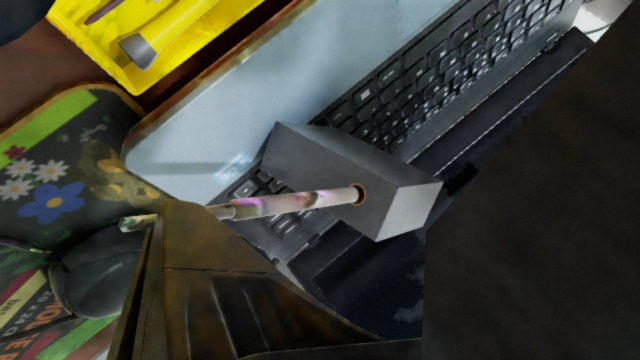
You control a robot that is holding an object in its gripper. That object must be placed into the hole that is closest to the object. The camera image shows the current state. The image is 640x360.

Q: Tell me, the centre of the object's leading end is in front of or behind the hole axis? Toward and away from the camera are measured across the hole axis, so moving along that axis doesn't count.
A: In front

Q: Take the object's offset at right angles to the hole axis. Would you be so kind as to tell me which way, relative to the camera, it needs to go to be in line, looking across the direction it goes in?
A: Away from the camera

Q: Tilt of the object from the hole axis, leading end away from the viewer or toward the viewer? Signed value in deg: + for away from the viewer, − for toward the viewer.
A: +0.8

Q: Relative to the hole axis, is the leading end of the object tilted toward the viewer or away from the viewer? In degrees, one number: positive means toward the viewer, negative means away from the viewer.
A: -0.8
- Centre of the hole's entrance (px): (355, 194)
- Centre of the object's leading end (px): (353, 194)
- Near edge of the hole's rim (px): (364, 193)
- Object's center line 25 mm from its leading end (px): (320, 198)
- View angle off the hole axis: 30.2°
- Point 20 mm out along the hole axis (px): (332, 197)
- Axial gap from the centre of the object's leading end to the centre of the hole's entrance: 12.1 mm
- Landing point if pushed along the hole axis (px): (366, 192)
